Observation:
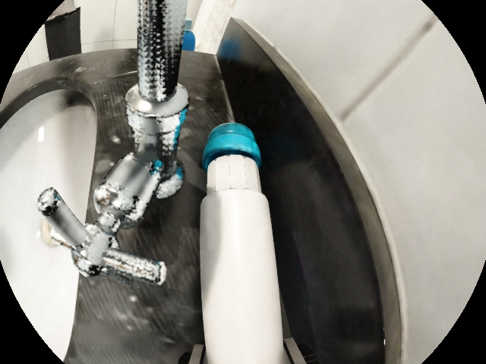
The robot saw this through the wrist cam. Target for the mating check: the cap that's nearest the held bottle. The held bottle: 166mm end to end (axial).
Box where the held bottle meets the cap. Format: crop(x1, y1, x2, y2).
crop(70, 114, 320, 364)
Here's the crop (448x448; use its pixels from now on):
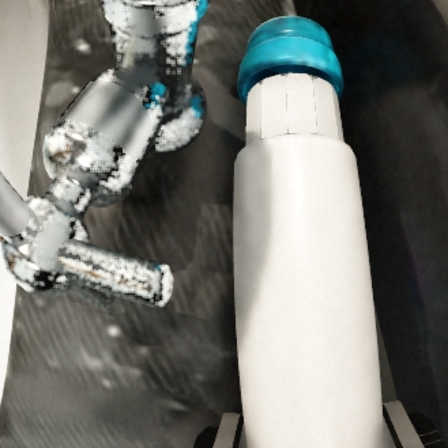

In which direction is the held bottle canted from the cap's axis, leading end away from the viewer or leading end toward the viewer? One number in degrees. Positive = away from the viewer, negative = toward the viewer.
0

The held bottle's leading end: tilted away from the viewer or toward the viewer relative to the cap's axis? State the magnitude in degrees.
0°
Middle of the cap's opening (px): (290, 94)
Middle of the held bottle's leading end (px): (291, 100)
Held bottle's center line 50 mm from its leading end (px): (299, 238)
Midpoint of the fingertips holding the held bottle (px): (315, 441)
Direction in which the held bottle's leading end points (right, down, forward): [-0.07, -0.87, 0.49]
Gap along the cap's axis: 1 mm
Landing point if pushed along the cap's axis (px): (291, 97)
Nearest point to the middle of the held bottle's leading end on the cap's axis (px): (290, 98)
